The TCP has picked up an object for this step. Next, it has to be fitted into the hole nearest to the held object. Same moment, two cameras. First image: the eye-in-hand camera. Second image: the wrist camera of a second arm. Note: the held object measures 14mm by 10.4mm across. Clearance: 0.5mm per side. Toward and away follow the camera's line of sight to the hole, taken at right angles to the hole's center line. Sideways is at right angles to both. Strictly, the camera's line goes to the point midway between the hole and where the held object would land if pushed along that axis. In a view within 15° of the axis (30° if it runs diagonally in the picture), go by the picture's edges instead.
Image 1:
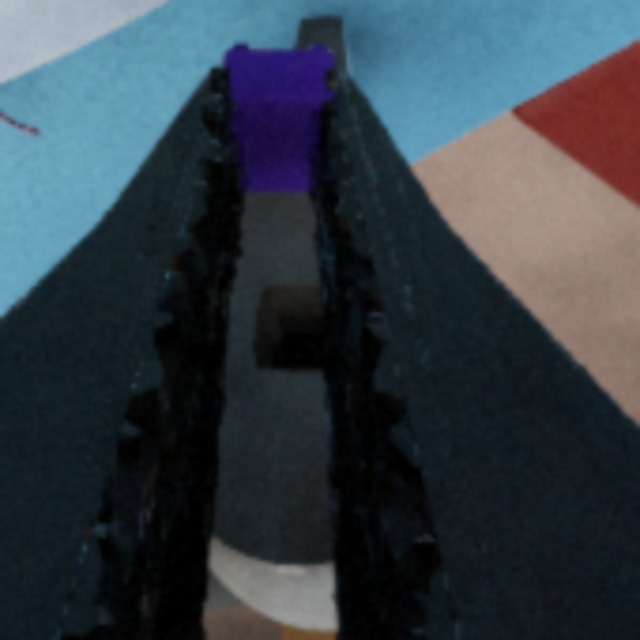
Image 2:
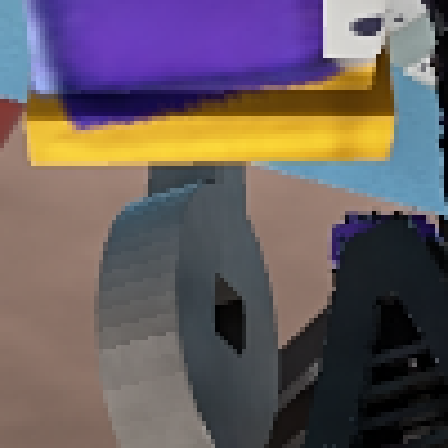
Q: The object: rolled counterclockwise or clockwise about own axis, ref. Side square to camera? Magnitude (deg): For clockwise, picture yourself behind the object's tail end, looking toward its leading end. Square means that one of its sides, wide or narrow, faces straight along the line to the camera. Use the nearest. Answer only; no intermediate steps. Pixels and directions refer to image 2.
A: 19° clockwise
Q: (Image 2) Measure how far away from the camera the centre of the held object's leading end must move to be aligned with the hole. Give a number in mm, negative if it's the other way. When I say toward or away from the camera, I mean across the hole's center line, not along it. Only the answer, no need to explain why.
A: -3.3
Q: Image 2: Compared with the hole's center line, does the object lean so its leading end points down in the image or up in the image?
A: up
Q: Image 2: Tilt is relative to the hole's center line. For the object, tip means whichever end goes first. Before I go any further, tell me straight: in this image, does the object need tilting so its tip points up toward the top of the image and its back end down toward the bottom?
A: No
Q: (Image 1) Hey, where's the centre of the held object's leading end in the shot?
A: (279,167)
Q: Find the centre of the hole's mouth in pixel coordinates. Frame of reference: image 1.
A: (304,325)
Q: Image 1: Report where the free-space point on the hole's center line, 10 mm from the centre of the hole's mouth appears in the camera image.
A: (293,287)
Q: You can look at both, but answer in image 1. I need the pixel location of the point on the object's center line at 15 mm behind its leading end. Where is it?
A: (278,111)
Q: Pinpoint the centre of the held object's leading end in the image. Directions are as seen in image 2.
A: (334,250)
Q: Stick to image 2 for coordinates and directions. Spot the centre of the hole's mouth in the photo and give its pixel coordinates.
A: (229,314)
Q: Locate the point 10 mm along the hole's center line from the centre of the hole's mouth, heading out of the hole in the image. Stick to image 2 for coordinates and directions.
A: (269,304)
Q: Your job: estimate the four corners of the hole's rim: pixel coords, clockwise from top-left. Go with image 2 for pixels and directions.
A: (215,270), (245,300), (244,359), (213,330)
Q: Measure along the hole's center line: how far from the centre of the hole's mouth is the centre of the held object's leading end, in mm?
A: 26.2 mm
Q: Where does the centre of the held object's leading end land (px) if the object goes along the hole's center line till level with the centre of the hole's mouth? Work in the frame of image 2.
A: (230,277)
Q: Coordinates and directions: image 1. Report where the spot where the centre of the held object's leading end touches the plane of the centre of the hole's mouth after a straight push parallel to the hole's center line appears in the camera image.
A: (307,273)
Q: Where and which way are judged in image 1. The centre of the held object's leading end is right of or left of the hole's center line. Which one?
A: right
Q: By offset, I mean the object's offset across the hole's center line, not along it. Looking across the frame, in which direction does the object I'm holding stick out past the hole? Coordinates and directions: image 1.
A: To the right.
